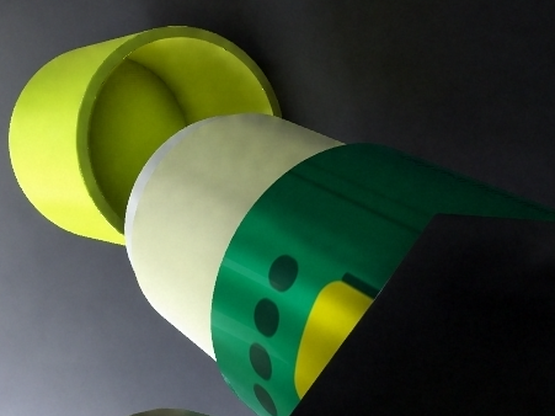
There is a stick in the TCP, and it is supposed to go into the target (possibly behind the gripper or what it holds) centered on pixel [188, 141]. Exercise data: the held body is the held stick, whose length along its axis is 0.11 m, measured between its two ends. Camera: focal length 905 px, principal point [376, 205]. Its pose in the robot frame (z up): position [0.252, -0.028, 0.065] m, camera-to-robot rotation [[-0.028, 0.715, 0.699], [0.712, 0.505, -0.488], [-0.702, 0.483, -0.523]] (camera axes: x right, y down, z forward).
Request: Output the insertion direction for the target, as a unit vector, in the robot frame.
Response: [0.53, -0.85, 0.00]
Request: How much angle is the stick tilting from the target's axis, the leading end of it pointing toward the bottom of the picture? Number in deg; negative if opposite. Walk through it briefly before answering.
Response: Leading end at [219, 213]
20 mm back along its center line: [313, 269]
If it were straight, that would be at [312, 224]
The difference has a component of 45.5 px toward the bottom of the picture
At about 9.57 px/mm, that's 45.5 / 9.57 = 4.8 mm
Its back end leans asin(4.8 / 20) = 14° that way, so its leading end points toward the top of the picture
Final answer: -14
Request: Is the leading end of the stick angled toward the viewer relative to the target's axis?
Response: yes
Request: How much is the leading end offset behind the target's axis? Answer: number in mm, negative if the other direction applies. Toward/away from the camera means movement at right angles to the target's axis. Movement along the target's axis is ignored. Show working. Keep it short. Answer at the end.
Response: Leading end at [219, 213], target at [188, 141]
Gap along the axis ≈ 13.4 mm
Pushed straight in, it lands at [170, 208]
Its miss has a component of 15.6 px toward the viewer
Scale that way ≈ 6.9 px/mm
Offset = 15.6 / 6.9 = 2.3 mm
Final answer: -2.3
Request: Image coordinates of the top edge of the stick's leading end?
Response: [236, 113]
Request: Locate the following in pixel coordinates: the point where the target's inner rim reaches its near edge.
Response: [87, 134]
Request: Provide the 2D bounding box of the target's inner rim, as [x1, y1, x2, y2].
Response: [87, 37, 276, 244]
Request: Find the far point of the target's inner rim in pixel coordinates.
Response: [277, 148]
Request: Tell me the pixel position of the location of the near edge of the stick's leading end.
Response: [122, 212]
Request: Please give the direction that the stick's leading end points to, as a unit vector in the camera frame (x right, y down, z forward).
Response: [-0.62, -0.29, 0.73]
